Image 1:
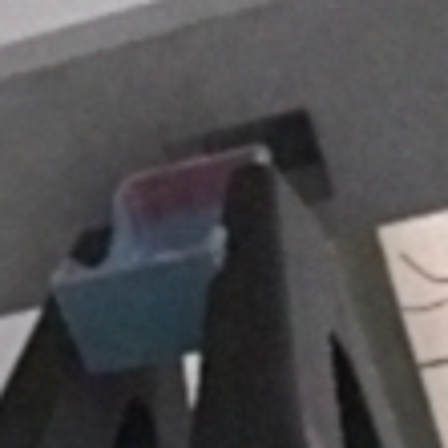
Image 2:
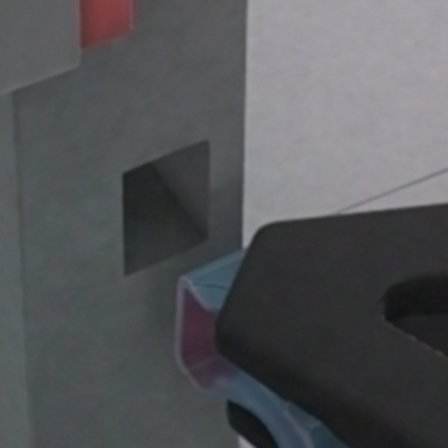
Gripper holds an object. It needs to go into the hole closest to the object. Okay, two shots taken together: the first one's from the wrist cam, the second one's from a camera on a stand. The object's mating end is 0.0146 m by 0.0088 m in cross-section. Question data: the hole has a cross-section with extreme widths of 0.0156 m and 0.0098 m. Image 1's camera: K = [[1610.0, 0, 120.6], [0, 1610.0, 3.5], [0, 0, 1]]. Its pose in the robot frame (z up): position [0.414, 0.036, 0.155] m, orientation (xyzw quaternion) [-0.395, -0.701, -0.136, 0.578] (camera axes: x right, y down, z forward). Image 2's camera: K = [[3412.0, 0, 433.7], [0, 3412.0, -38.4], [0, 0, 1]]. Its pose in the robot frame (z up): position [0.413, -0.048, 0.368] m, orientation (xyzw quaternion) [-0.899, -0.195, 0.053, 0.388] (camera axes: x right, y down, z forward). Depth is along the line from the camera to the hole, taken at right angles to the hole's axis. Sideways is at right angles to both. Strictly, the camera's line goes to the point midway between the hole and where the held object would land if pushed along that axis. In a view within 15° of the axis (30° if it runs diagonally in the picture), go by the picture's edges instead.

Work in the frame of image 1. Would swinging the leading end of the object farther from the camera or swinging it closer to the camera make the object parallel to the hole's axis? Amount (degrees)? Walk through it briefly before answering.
If it were straight, the object would be seen about 22° from end-on
It's seen about 28° from end-on
Its rear end leans 28 - 22 = 6° farther from the camera, so its leading end points closer to the camera
Answer: 6° farther
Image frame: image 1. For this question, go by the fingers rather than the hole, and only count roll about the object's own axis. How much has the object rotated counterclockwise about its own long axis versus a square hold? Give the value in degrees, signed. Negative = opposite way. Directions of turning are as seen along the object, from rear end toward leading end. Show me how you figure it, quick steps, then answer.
Across its leading end, its midline runs from [195, 158] to [226, 242]
Square in the fingers, that would run from [195, 158] to [227, 242]
So it's rolled about 1° clockwise
Answer: -1
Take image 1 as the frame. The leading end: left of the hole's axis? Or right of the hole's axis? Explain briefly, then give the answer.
Leading end at [211, 200], hole at [247, 171]
Gap along the axis ≈ 11.4 mm
Pushed straight in, it lands at [232, 163]
Its miss has a component of 17.0 px left
Scale that way ≈ 10.06 px/mm
Offset = 17.0 / 10.06 = 1.7 mm
Answer: left
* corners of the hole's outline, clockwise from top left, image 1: [160, 144], [307, 106], [337, 198], [190, 234]
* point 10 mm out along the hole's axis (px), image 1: [230, 204]
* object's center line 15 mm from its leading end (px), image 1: [171, 272]
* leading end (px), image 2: [212, 297]
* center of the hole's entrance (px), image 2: [166, 207]
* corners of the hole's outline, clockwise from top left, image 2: [121, 172], [209, 136], [208, 241], [123, 277]
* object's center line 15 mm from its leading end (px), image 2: [299, 403]
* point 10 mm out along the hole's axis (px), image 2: [216, 274]
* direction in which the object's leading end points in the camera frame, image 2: [-0.59, -0.63, 0.51]
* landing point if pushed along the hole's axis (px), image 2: [156, 220]
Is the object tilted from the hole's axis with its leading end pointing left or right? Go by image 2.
left
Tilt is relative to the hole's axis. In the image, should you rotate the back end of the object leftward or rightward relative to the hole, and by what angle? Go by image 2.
Leftward, 2°
